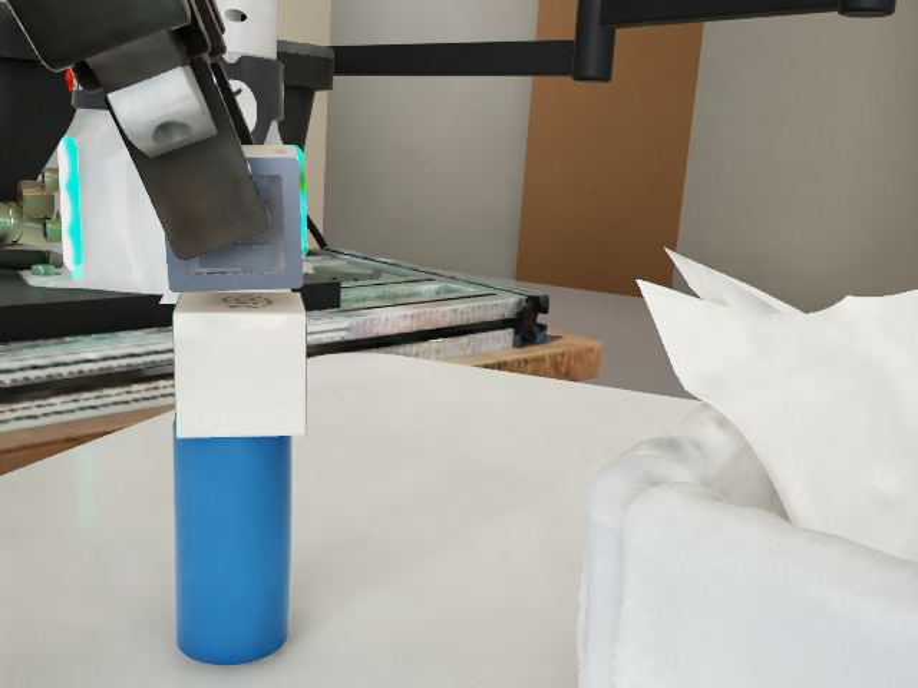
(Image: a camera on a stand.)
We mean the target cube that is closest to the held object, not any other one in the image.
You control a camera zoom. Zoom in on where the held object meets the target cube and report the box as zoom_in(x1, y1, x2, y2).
zoom_in(140, 200, 370, 430)
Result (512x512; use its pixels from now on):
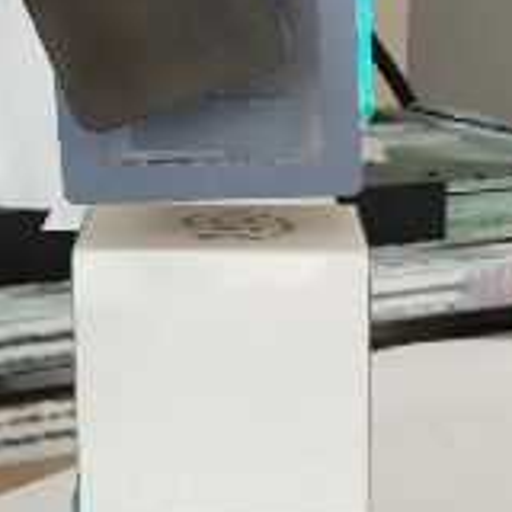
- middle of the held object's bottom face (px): (219, 168)
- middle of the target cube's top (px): (224, 224)
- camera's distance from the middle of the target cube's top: 23.2 cm
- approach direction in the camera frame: [-0.06, 0.97, 0.22]
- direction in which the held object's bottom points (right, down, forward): [-0.02, 0.96, 0.29]
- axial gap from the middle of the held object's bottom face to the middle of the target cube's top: 6 mm
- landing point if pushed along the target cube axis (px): (219, 218)
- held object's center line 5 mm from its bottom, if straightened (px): (219, 122)

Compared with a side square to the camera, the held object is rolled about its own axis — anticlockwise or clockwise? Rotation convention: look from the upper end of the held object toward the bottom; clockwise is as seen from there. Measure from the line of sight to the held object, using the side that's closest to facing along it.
clockwise

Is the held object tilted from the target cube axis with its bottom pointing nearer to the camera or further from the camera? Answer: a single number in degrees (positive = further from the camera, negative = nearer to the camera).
4

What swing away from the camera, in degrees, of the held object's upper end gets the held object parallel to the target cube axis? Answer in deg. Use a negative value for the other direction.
4

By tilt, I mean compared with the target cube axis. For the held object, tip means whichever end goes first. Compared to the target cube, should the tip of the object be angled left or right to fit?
Left.

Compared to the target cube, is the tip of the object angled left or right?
Right.

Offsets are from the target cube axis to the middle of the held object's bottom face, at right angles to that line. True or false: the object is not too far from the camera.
False

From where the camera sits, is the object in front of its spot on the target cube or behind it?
behind
